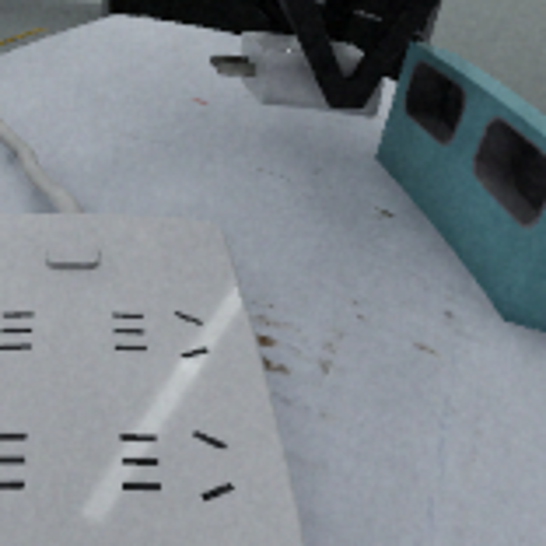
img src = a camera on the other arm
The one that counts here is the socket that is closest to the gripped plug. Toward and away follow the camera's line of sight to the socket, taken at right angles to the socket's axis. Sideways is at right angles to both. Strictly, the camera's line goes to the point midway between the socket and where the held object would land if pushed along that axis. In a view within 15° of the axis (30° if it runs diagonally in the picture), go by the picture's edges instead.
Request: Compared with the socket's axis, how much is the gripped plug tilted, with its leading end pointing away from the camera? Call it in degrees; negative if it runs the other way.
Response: -3
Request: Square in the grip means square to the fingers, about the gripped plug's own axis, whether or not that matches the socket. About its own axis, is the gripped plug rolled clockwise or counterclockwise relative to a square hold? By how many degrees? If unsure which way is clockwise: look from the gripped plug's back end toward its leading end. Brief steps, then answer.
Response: Across its leading end, its midline runs from (359, 106) to (368, 54)
Square in the fingers, that would run from (359, 106) to (368, 54)
So it's rolled about 0°
Final answer: 0°
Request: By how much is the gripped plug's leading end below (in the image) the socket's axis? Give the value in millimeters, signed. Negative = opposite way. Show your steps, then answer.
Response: Leading end at (364, 80), socket at (432, 101)
Gap along the axis ≈ 30.8 mm
Pushed straight in, it lands at (427, 97)
Its miss has a component of 2.4 px up in the image
Scale that way ≈ 1.95 px/mm
Offset = 2.4 / 1.95 = 1.2 mm
Final answer: -1.2
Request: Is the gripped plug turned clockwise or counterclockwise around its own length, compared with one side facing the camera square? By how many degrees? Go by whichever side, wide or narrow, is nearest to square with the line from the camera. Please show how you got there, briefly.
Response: Across its leading end, its midline runs from (359, 106) to (368, 54)
Square to the camera, that would run from (362, 107) to (365, 53)
So it's rolled about 14° clockwise
Final answer: 14° clockwise
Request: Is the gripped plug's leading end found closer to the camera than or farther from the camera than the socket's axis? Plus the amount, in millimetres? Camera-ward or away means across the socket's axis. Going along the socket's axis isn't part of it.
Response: Unclear from this view: somewhere between 2.0 mm closer and 11.0 mm farther. I'd look again from closer, or from another side.
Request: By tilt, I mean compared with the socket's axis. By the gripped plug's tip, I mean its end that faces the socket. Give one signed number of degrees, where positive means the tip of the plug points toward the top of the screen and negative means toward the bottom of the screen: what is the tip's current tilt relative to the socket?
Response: 4
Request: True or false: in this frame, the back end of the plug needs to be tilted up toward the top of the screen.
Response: True
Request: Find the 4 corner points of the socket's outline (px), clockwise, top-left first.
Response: (418, 58), (467, 93), (447, 149), (402, 109)
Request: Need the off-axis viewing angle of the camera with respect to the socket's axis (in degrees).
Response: 62
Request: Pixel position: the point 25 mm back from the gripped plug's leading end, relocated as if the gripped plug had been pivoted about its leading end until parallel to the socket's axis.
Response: (308, 68)
